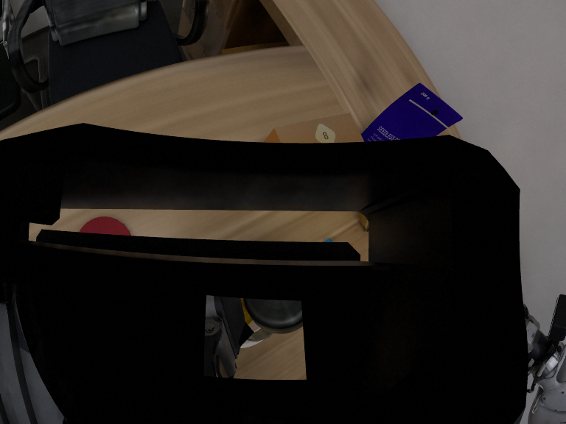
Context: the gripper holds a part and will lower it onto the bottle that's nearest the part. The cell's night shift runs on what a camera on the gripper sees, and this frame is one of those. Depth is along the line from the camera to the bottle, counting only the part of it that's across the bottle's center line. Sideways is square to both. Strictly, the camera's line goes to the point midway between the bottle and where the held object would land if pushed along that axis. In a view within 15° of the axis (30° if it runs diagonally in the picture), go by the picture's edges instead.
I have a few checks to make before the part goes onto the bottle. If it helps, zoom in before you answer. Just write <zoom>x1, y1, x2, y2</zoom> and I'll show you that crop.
<zoom>210, 230, 350, 370</zoom>
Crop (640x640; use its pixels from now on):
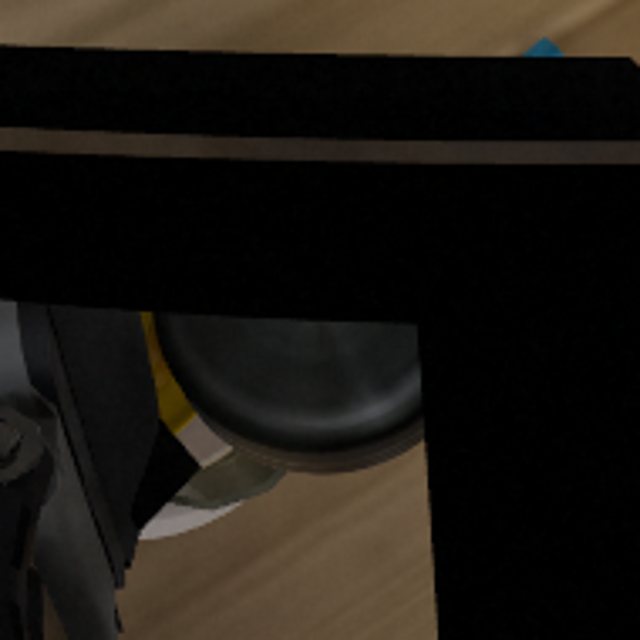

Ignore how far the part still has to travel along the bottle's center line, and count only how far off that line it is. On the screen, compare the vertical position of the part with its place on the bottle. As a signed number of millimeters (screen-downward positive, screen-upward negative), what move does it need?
+14.6 mm

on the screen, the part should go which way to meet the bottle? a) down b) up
a

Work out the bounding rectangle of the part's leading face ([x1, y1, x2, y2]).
[170, 185, 480, 475]

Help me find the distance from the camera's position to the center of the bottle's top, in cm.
18.4 cm

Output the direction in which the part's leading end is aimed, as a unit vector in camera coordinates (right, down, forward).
[0.05, 0.57, 0.82]

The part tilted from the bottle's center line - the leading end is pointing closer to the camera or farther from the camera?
Farther

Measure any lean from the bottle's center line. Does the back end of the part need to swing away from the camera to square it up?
Yes

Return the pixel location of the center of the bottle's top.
[209, 392]

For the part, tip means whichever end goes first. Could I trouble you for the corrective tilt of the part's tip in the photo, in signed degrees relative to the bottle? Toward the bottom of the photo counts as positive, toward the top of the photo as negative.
-12°

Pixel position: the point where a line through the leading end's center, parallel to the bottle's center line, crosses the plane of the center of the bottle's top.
[280, 313]

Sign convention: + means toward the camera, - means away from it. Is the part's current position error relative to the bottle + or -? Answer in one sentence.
The error is -.

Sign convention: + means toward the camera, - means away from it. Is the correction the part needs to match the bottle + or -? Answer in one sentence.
The correction is +.

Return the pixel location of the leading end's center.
[324, 325]
